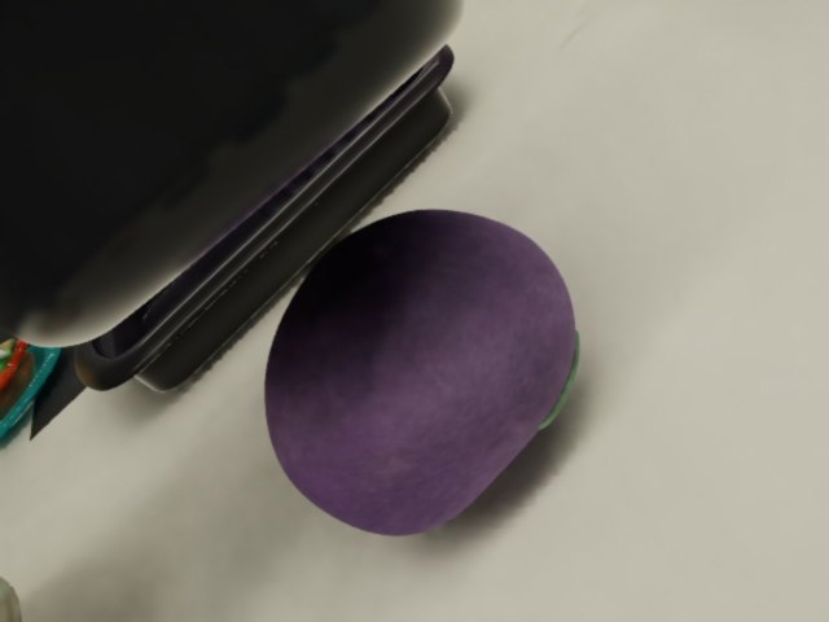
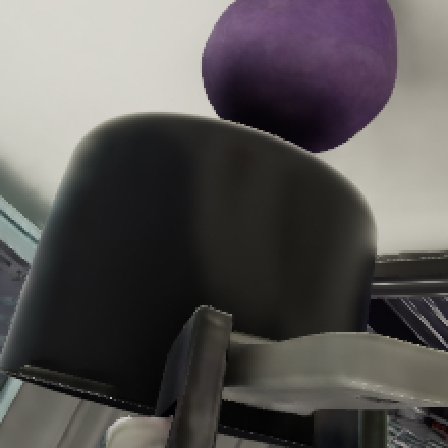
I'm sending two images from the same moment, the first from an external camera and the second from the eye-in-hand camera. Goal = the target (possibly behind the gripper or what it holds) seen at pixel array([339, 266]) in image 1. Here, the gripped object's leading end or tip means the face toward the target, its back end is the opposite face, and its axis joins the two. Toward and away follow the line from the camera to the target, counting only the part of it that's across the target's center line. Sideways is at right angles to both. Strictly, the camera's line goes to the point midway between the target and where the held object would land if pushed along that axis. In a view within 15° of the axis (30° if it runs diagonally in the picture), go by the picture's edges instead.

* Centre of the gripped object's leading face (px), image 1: (279, 183)
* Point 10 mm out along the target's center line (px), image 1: (309, 234)
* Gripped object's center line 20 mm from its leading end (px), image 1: (209, 101)
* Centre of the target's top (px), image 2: (254, 124)
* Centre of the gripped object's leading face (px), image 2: (229, 176)
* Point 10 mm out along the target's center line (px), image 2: (242, 144)
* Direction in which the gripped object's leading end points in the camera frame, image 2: [0.24, -0.94, 0.23]
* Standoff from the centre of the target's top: 21 mm
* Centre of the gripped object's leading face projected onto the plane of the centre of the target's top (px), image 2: (254, 132)
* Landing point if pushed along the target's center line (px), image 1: (344, 253)
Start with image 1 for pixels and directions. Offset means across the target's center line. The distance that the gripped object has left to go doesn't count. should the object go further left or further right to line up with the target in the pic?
further left
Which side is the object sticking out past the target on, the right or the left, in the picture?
right
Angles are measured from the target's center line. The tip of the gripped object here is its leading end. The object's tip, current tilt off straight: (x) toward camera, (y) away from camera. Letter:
x
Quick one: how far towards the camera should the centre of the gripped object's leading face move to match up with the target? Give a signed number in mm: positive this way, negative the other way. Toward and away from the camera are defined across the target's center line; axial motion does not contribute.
3
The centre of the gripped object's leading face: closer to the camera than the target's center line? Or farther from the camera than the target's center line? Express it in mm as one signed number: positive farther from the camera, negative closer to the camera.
3
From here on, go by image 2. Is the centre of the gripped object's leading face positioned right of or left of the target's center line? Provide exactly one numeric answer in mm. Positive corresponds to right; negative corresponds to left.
1
